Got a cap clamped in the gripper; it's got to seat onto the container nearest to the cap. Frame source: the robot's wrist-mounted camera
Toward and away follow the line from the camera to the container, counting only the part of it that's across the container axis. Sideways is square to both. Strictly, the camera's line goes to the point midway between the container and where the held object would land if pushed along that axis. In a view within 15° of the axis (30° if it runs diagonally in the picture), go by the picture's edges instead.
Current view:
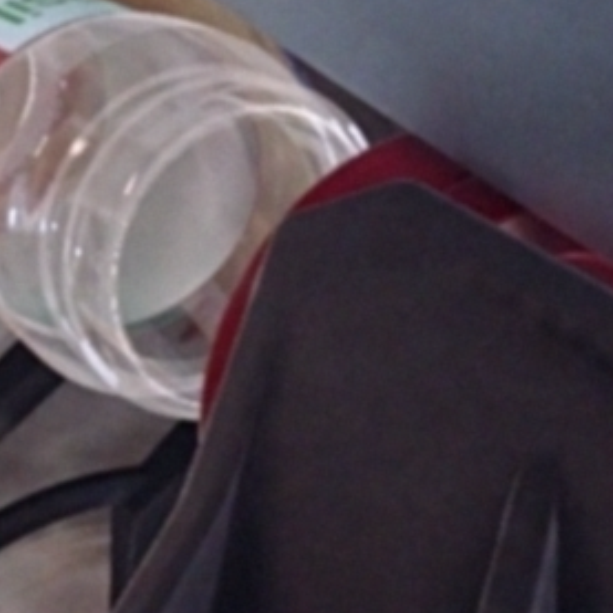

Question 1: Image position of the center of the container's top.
[254, 266]
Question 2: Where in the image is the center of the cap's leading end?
[410, 366]
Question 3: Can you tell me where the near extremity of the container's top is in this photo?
[123, 188]
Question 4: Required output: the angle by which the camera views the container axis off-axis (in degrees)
37.1°
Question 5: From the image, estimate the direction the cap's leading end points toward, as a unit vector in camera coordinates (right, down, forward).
[-0.62, -0.38, 0.69]
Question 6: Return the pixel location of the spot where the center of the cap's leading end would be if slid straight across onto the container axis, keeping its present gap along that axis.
[425, 366]
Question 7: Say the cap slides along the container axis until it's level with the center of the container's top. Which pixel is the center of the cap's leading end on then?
[240, 265]
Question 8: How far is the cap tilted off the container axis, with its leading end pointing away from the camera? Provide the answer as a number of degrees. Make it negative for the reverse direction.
-0.8
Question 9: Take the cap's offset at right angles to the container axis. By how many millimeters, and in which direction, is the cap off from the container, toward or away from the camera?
1.7 mm toward the camera
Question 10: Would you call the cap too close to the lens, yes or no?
Yes
